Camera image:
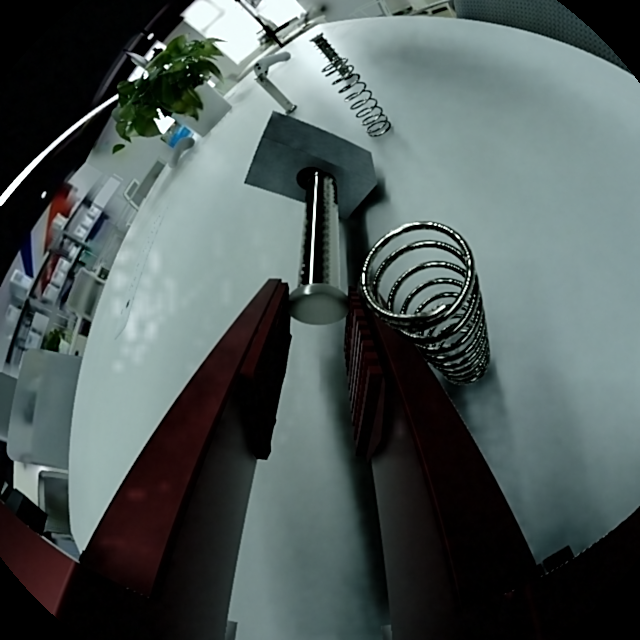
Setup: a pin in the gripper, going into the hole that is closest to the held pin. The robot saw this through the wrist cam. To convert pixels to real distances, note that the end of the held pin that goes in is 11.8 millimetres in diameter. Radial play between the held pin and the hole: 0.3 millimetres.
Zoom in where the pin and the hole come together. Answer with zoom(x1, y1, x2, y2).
zoom(250, 150, 410, 310)
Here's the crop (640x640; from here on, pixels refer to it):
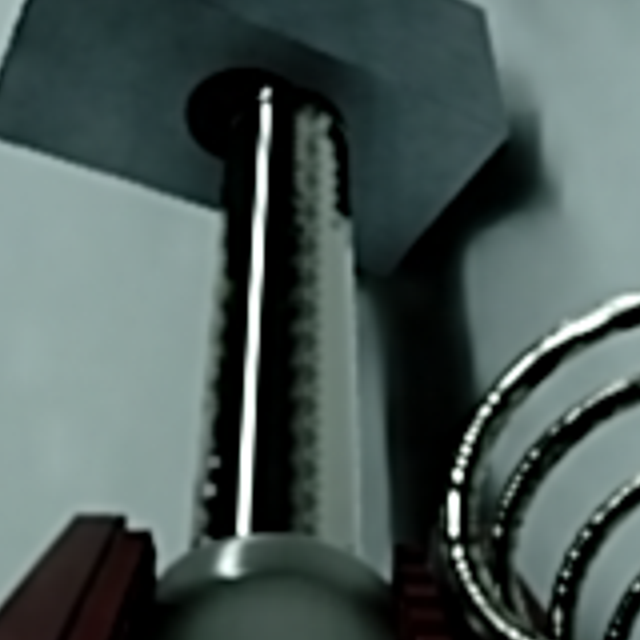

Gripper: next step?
Tilt the pin's rear end 5° away from the camera, pivoting on its leading end. Shift the pin 4.2 mm left. Then push it straight in.
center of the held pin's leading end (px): (287, 133)
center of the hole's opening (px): (246, 117)
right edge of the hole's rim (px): (307, 121)
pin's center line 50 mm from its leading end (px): (275, 528)
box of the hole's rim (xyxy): [185, 68, 307, 162]
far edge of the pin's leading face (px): (283, 179)
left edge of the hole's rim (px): (185, 114)
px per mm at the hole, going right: 9.9
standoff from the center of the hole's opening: 2.5 mm
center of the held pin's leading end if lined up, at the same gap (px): (245, 131)
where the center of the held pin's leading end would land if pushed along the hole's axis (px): (288, 118)
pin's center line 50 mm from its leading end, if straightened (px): (266, 560)
